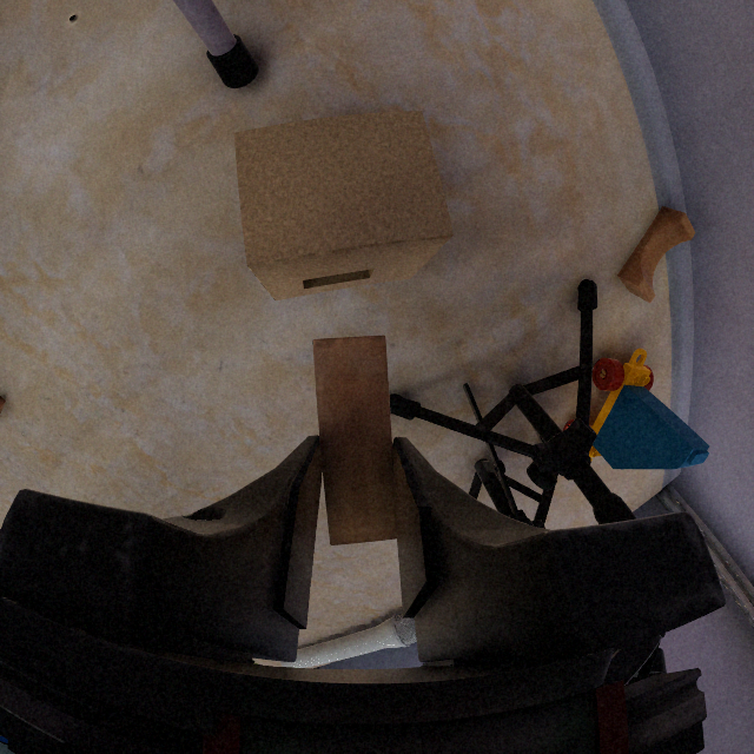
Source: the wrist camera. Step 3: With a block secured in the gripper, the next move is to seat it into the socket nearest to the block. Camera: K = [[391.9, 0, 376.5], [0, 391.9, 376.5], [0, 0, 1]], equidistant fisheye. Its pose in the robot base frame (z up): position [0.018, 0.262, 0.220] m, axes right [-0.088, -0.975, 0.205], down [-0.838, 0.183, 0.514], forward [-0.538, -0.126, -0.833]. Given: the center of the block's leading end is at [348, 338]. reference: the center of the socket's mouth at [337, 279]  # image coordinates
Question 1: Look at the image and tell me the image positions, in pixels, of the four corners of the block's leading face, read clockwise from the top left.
[312, 339], [385, 334], [380, 337], [313, 341]
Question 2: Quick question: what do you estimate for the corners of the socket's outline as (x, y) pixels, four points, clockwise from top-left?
[301, 280], [374, 268], [370, 278], [304, 289]
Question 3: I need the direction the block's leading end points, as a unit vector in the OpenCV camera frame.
[-0.06, -1.00, -0.04]
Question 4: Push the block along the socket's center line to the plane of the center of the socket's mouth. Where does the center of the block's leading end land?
[337, 278]
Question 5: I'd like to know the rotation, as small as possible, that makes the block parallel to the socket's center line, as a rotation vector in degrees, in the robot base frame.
[3, 0, 6]
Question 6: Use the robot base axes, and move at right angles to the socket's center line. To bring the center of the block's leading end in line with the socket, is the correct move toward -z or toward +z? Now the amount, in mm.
Hard to tell from this view: probably between 6.0 mm -z and 4.0 mm +z. A closer look or another angle would help.
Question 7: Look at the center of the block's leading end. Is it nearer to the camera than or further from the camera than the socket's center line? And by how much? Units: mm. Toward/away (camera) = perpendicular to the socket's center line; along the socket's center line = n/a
nearer, 1.6 mm
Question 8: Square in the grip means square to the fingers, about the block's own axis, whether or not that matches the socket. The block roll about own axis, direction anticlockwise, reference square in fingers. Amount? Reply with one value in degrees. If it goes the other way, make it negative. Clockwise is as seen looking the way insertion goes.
-6
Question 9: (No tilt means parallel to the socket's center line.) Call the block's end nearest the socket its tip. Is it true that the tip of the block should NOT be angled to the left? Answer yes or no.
no
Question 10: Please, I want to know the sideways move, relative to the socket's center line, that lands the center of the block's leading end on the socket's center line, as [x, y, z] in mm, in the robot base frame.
[-0.8, -0.1, -1.3]
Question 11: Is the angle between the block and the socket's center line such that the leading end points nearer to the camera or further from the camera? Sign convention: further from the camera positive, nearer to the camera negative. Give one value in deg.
0
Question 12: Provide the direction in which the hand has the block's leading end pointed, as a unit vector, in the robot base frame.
[0.86, -0.12, -0.49]
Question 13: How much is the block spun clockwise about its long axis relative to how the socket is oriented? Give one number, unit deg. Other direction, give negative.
0
